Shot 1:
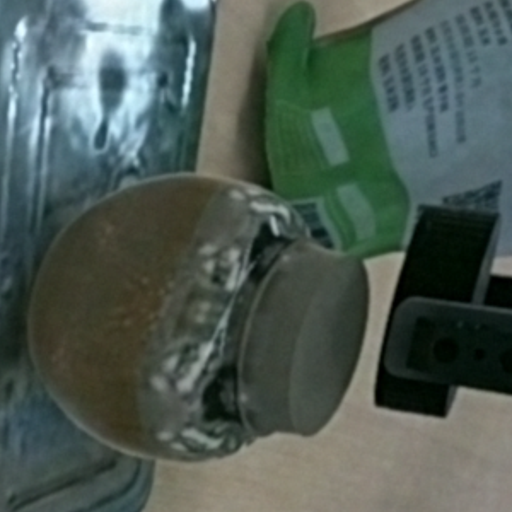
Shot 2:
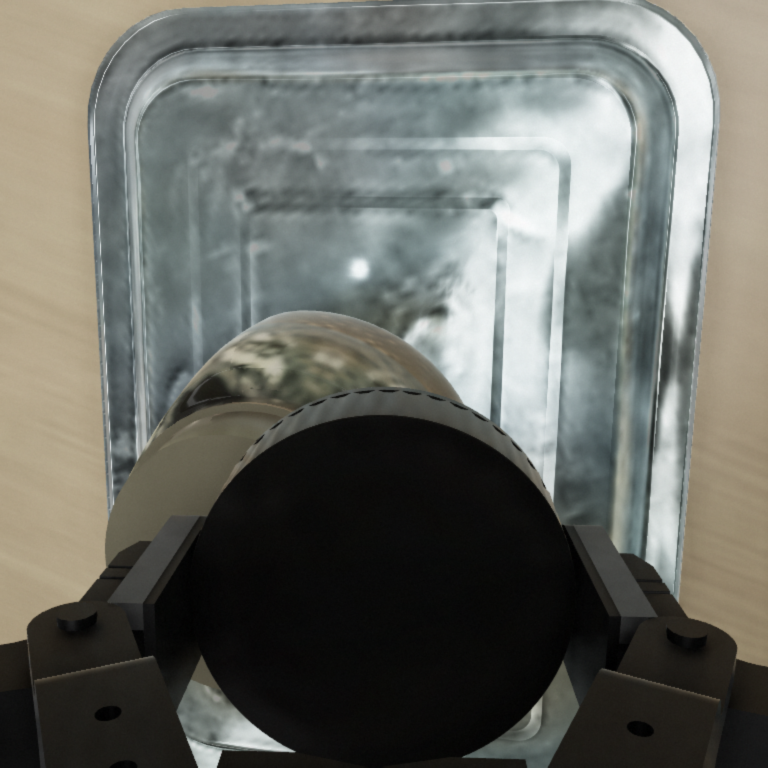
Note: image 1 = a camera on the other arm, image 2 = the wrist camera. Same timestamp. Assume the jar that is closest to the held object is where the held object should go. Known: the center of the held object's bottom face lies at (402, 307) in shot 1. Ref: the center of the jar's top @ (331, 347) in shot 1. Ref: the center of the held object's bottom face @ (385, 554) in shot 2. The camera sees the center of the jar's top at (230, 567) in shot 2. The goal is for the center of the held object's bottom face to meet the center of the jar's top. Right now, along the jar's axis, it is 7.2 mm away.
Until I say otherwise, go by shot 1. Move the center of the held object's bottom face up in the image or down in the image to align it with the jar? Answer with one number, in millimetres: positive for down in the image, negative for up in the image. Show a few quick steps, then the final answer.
Leading end at (402, 307), jar at (331, 347)
Gap along the axis ≈ 7.2 mm
Pushed straight on, it lands at (377, 304)
Its miss has a component of 51.1 px up in the image
Scale that way ≈ 3.34 px/mm
Offset = 51.1 / 3.34 = 15.3 mm
Answer: +15.3
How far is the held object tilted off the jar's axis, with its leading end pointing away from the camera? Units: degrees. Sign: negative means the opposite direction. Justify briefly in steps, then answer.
Leading end at (402, 307)
10 mm back along its center line: (438, 313)
If it were straight, that would be at (436, 313)
The difference has a component of 1.7 px farther from the camera
At about 0.94 px/mm, that's 1.7 / 0.94 = 1.8 mm
Its tail end leans asin(1.8 / 10) = 10° that way, so its leading end points closer to the camera
Answer: -10
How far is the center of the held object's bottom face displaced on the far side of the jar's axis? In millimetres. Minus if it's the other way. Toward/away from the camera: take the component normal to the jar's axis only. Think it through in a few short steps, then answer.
Shot 1: leading end at (402, 307), jar at (331, 347)
Shot 2: leading end at (385, 554), jar at (230, 567)
Let g be the gap along the axis, d the offset away from shot 1's camera, and s the offset downward in shot 1
s ≈ -15.3 mm
In shot 1 it looks 16.6 mm out along the axis: 0.95 g + 0.32 d + 0.01 s = 16.6
In shot 2 it looks 19.0 mm across the axis (right is positive): 0.87 d + 0.5 s = 19.0
Solving: g = 7.3 mm, d = 30.6 mm
Answer: +30.6
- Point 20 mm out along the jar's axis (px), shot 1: (402, 361)
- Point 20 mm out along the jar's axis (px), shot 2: (188, 611)
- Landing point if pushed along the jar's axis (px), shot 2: (392, 540)
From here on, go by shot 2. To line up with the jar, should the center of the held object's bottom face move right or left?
Left
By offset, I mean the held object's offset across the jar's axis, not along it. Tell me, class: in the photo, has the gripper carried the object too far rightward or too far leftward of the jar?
It has carried it too far rightward.
